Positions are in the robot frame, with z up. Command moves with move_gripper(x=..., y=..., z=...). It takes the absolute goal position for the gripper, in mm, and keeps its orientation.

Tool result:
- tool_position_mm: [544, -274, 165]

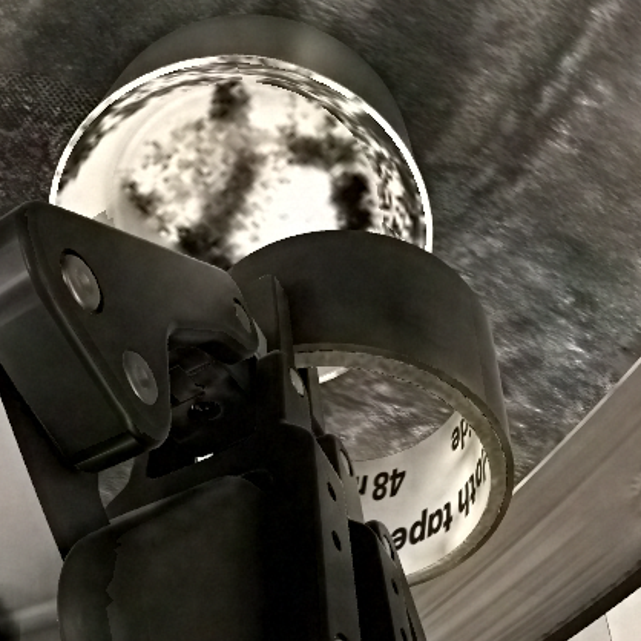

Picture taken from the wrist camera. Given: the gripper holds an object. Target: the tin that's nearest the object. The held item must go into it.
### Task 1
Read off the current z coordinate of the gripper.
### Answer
165

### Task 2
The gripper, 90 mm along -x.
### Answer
move_gripper(x=454, y=-274, z=165)

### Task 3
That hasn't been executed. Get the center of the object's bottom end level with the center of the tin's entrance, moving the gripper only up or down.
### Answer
move_gripper(x=544, y=-274, z=138)
